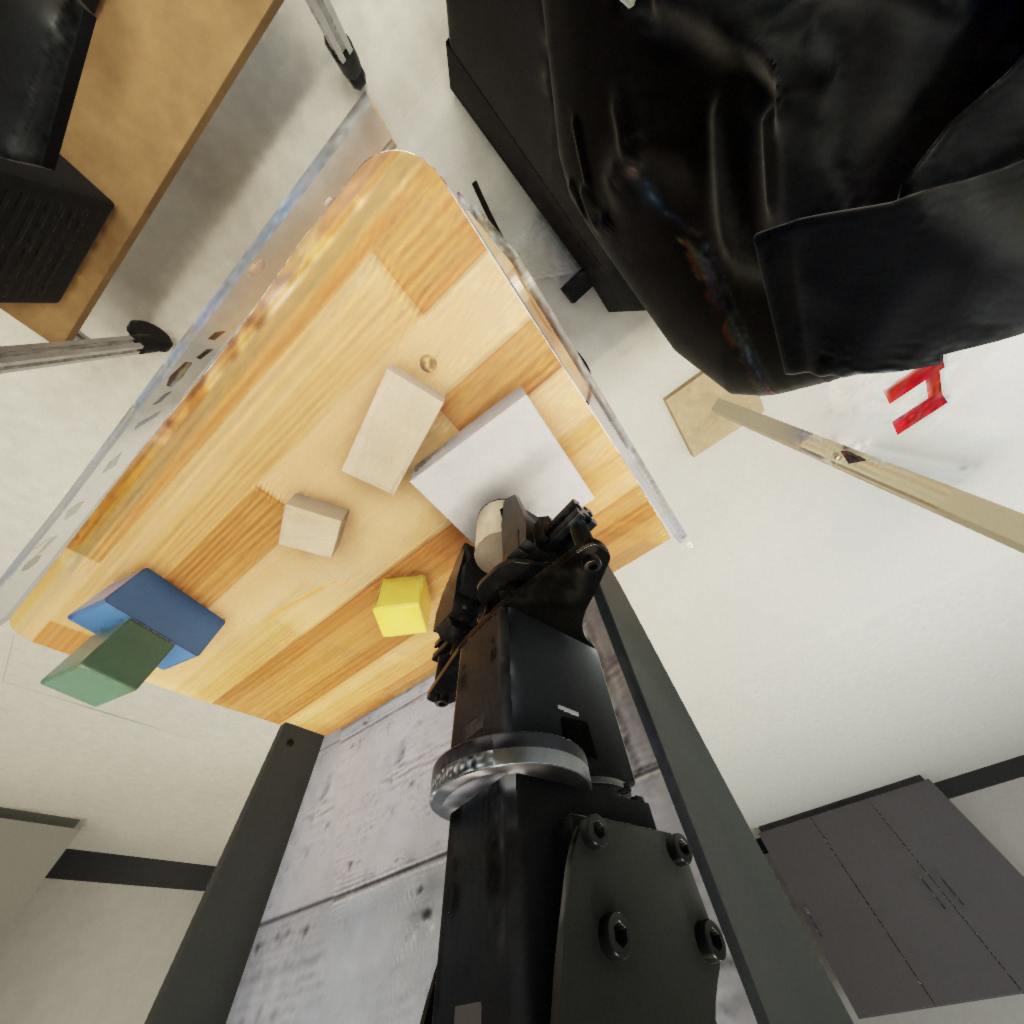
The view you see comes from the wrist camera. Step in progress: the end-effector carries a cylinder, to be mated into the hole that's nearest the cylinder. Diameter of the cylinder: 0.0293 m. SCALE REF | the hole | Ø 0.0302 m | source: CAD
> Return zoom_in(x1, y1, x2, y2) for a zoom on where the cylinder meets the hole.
zoom_in(450, 460, 550, 560)
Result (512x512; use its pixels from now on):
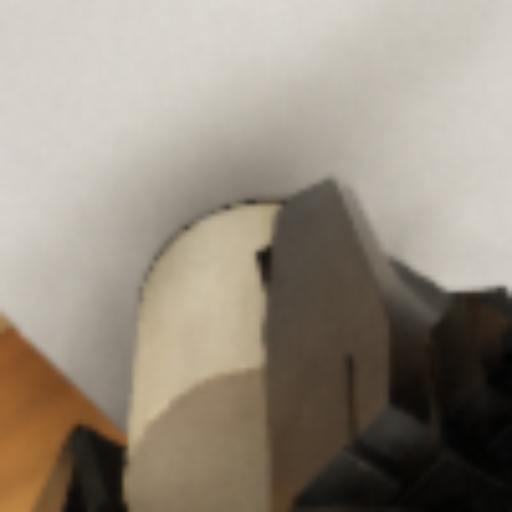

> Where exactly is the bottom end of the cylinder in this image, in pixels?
(272, 316)

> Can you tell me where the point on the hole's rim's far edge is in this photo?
(283, 416)

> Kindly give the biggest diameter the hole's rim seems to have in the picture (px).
263

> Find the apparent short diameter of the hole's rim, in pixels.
217

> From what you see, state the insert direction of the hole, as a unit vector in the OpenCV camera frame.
[-0.10, -0.53, 0.84]

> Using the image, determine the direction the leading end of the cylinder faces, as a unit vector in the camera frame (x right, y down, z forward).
[-0.04, -0.52, 0.85]

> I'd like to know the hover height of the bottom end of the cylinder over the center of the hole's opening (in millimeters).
6

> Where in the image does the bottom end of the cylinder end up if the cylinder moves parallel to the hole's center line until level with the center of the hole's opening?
(268, 289)

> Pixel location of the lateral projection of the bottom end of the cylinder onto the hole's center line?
(272, 339)

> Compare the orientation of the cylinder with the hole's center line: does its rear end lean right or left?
Left

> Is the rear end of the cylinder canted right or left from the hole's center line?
Left

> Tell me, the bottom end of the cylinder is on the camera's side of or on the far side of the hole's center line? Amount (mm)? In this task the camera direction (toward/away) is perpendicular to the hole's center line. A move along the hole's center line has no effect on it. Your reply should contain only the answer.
3 mm to the camera's side

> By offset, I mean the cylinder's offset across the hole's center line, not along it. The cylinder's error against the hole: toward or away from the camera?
Toward
